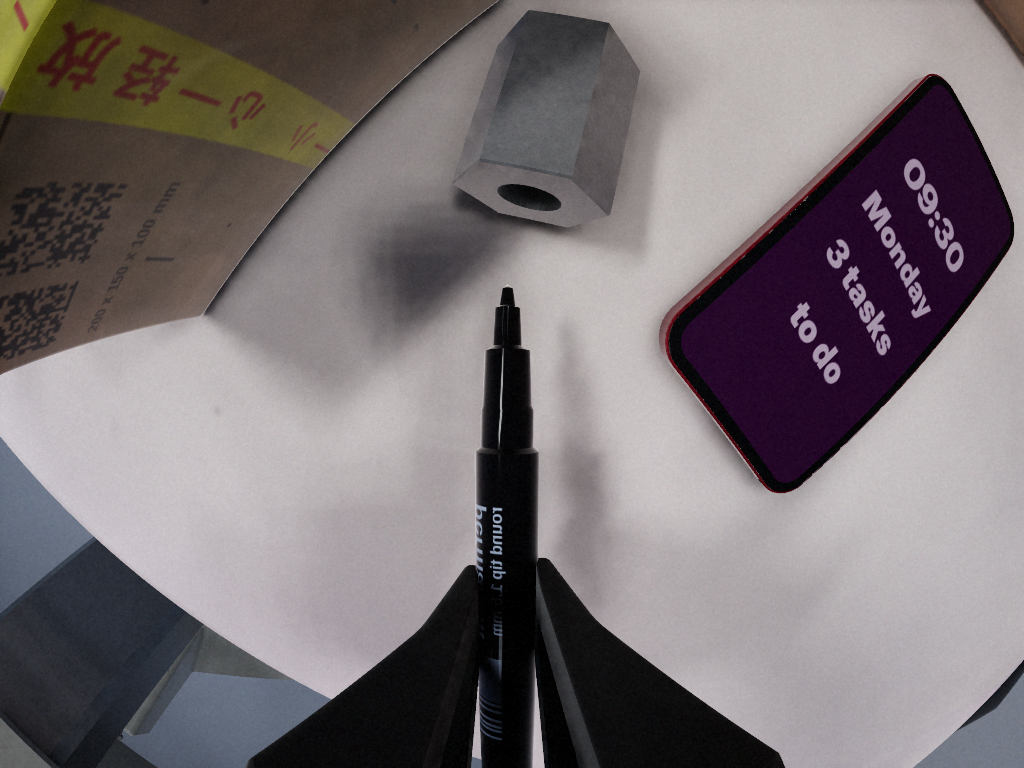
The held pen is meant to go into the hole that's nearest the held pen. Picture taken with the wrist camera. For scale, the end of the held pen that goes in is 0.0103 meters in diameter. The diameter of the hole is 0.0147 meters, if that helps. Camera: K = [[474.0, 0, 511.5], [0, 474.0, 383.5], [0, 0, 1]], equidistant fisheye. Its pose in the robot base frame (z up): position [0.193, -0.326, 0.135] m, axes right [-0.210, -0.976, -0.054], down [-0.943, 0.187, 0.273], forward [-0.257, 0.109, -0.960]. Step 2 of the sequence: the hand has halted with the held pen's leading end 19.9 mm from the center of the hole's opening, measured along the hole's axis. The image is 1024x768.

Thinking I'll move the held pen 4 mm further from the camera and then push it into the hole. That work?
Not yet. That move goes the wrong way. Swing the held pen's tail end 14° to the left and 5° further from the camera, pivoting on its leading end. Shift the held pen 4 mm nearer to the camera. Then slide it straight in.
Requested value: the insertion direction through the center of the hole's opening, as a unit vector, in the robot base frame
[0.87, -0.42, -0.24]
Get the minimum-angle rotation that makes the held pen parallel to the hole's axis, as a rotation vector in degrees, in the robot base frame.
[-5, -3, -14]
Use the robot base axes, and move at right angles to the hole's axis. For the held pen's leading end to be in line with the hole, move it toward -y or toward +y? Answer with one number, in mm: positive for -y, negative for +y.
0
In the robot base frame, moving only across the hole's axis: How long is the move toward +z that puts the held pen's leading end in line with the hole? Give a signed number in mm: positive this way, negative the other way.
3
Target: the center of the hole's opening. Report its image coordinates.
[529, 198]
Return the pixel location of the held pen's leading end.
[507, 284]
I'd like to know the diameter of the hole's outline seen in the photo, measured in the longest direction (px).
66
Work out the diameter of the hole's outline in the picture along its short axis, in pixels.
22
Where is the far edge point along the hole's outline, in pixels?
[526, 208]
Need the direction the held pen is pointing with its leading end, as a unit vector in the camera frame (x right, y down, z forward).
[0.00, -1.00, 0.03]
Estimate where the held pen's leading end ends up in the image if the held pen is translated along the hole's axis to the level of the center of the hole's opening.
[528, 203]
